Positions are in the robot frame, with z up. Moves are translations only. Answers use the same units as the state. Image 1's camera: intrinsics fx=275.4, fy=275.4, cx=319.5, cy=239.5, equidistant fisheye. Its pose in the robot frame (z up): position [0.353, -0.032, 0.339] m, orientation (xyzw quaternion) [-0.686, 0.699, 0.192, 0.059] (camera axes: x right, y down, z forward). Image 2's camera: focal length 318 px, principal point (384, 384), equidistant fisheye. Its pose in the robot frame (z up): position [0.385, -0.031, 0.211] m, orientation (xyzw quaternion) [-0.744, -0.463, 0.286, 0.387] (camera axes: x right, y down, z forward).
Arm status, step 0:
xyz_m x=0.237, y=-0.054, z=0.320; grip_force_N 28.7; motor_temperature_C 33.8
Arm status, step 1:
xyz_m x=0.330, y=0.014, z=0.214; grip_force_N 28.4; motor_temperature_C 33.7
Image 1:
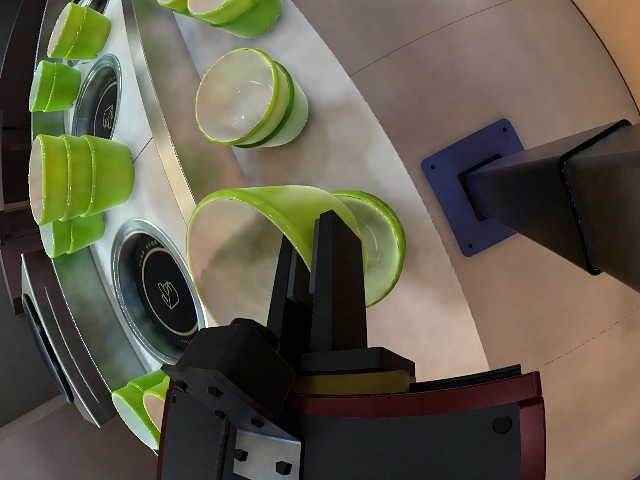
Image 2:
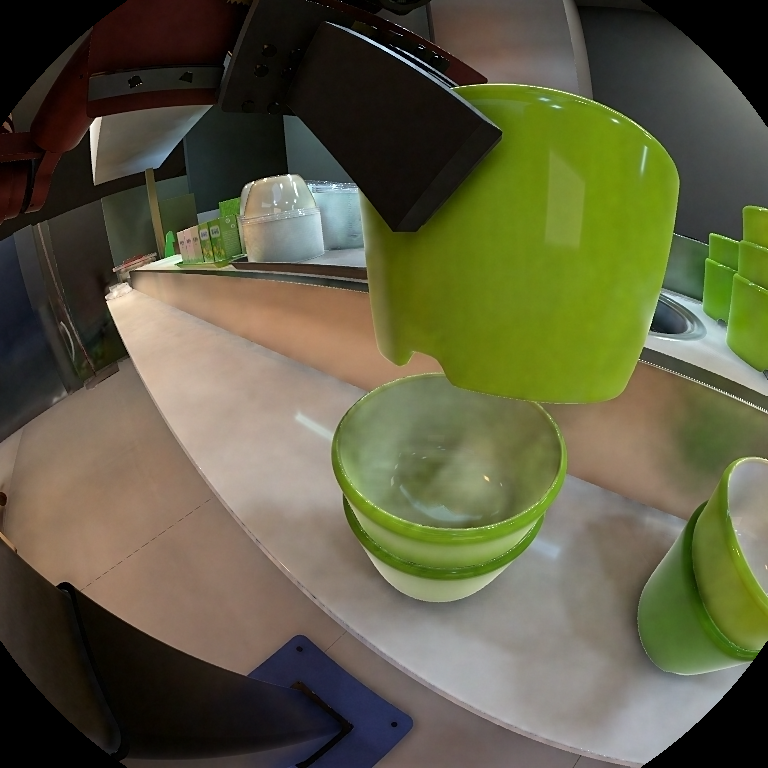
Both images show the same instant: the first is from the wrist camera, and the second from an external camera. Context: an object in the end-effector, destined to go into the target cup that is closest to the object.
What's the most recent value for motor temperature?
33.7 C
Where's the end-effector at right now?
x=0.330, y=0.014, z=0.214
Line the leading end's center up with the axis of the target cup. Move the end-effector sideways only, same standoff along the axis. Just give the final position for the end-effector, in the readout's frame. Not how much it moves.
x=0.314, y=0.005, z=0.214
